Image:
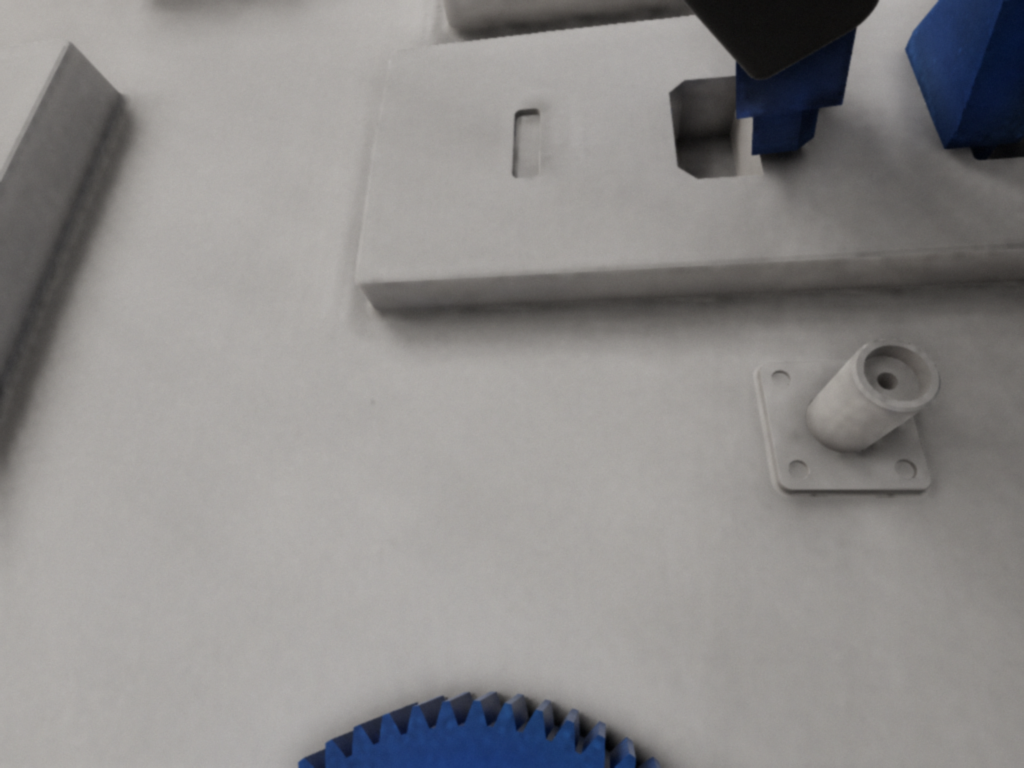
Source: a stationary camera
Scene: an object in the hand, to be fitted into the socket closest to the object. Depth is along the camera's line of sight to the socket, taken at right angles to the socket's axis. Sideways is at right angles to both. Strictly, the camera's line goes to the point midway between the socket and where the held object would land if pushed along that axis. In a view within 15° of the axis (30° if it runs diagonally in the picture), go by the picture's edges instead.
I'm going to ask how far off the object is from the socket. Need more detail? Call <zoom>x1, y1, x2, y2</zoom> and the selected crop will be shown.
<zoom>580, 0, 960, 380</zoom>
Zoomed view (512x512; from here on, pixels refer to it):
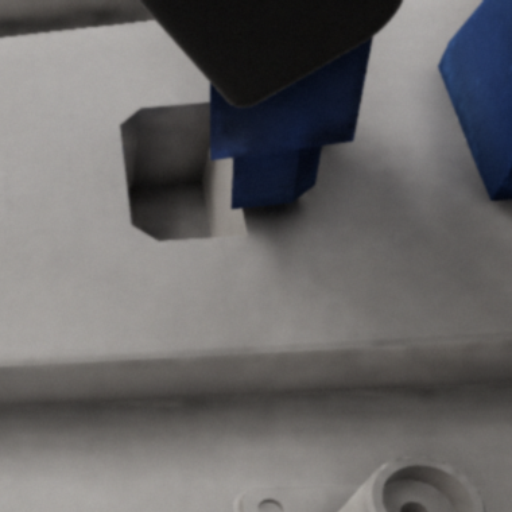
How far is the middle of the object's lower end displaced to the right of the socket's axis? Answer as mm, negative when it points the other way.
+9
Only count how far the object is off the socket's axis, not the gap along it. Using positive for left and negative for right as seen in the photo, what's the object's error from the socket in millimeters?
-9 mm
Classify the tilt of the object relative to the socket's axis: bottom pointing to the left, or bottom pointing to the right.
Right
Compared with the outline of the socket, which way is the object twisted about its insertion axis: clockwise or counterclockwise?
It's twisted clockwise.
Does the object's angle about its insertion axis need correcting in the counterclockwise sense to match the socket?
Yes.
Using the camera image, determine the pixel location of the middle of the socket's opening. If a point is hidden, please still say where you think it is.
(179, 168)
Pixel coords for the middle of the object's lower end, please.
(274, 146)
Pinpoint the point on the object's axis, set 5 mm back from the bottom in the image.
(277, 105)
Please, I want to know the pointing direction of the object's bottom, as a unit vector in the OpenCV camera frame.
[0.34, 0.42, 0.85]
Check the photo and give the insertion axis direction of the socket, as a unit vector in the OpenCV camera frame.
[0.14, 0.39, 0.91]
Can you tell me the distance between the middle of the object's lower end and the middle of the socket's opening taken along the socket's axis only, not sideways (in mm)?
2 mm
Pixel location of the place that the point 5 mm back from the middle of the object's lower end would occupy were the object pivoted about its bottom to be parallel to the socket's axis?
(288, 105)
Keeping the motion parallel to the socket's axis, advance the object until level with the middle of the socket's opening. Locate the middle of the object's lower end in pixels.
(268, 163)
